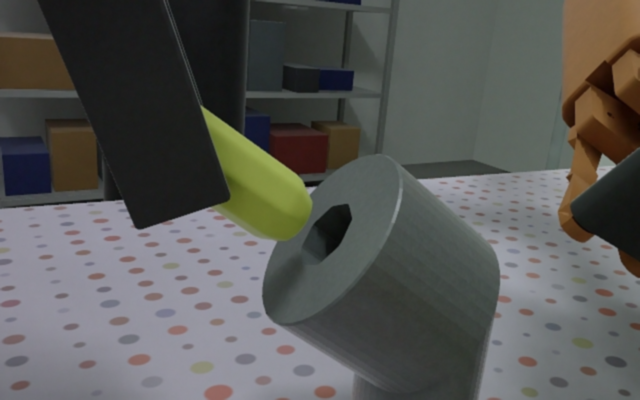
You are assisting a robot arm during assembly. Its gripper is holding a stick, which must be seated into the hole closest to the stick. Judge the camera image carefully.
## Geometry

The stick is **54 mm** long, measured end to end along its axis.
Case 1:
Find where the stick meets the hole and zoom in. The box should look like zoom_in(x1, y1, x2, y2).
zoom_in(190, 140, 380, 330)
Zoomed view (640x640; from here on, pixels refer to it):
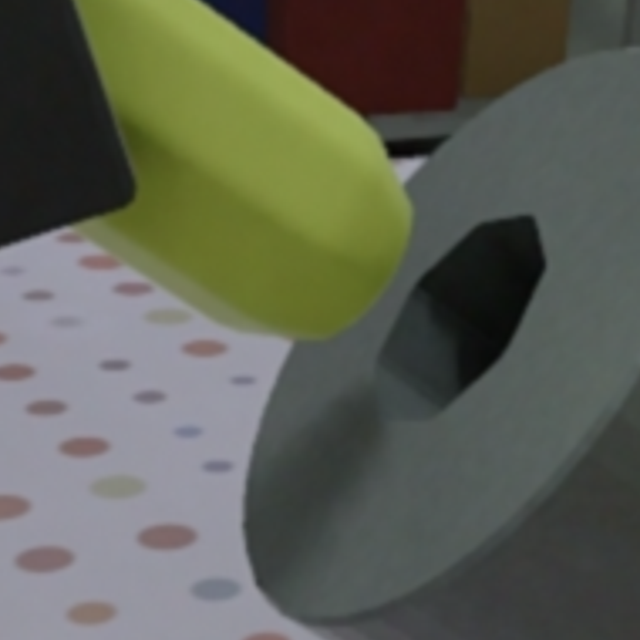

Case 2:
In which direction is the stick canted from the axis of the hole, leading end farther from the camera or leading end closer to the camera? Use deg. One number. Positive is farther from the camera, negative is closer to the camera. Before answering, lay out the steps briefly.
Leading end at (366, 273)
20 mm back along its center line: (156, 130)
If it were straight, that would be at (164, 126)
The difference has a component of 4.7 px farther from the camera
At about 3.73 px/mm, that's 4.7 / 3.73 = 1.3 mm
Its rear end leans asin(1.3 / 20) = 4° that way, so its leading end points closer to the camera
Answer: -4

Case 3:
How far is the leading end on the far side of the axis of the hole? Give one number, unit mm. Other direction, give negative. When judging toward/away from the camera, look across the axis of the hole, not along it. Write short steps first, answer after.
Leading end at (366, 273), hole at (456, 317)
Gap along the axis ≈ 7.9 mm
Pushed straight in, it lands at (440, 328)
Its miss has a component of 6.4 px farther from the camera
Scale that way ≈ 5.58 px/mm
Offset = 6.4 / 5.58 = 1.1 mm
Answer: 1.1
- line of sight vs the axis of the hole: 64°
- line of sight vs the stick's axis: 70°
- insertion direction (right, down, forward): [0.73, 0.56, 0.40]
